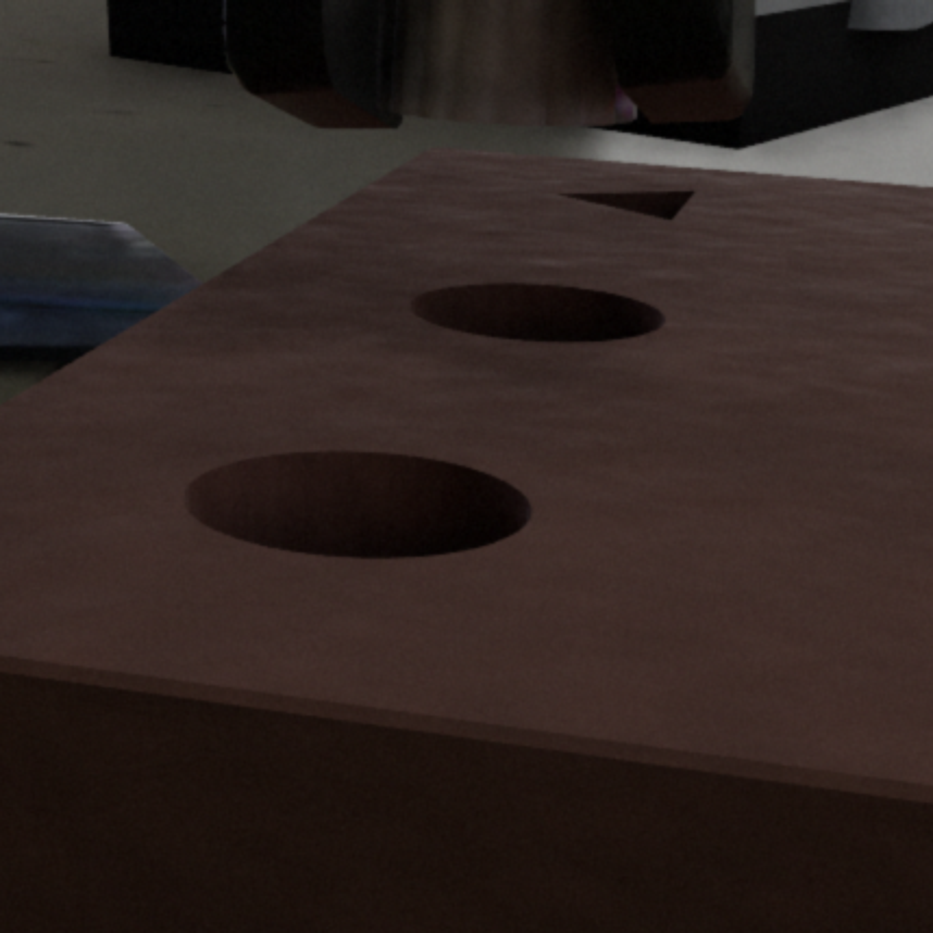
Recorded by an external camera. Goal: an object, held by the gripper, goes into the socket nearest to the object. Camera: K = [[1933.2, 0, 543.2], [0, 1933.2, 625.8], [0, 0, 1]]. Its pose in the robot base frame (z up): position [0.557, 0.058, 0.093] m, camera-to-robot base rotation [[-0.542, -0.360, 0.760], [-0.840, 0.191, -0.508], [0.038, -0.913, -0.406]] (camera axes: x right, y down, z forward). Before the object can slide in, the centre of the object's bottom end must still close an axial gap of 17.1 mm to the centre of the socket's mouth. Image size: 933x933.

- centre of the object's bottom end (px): (503, 110)
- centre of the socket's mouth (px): (536, 311)
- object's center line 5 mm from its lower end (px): (506, 37)
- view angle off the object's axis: 83°
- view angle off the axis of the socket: 75°
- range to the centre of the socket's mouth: 15.5 cm
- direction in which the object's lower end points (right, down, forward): [-0.04, 0.93, 0.37]
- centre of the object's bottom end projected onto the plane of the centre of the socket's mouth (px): (497, 345)

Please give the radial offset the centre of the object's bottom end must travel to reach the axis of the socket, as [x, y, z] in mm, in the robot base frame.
[7.1, -8.1, 0.0]

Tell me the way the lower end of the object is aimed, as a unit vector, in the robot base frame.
[-0.03, 0.03, -1.00]

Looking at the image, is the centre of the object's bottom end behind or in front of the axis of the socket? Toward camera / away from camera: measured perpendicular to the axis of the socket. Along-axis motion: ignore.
in front

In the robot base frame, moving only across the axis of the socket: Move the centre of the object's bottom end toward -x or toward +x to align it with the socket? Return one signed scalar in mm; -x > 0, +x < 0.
-7.1

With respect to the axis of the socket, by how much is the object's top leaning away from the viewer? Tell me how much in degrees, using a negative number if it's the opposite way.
2

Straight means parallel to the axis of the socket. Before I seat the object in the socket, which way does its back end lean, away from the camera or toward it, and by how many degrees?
Away from the camera, by 2 degrees.
